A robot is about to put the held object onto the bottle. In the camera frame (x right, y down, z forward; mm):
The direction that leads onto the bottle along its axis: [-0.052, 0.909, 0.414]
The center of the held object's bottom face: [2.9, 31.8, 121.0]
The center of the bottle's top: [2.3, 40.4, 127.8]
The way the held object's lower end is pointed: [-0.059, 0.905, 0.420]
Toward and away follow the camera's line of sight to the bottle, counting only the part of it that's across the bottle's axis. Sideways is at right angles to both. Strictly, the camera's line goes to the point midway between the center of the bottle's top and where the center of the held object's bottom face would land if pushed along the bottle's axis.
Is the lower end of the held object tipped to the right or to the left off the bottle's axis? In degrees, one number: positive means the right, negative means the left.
0
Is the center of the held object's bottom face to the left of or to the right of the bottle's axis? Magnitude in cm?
0.03 cm right
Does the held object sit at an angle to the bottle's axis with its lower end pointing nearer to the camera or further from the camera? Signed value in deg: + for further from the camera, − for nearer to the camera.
0
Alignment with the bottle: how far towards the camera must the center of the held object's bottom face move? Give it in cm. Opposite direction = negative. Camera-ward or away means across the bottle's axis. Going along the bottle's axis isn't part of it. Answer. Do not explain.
-0.26
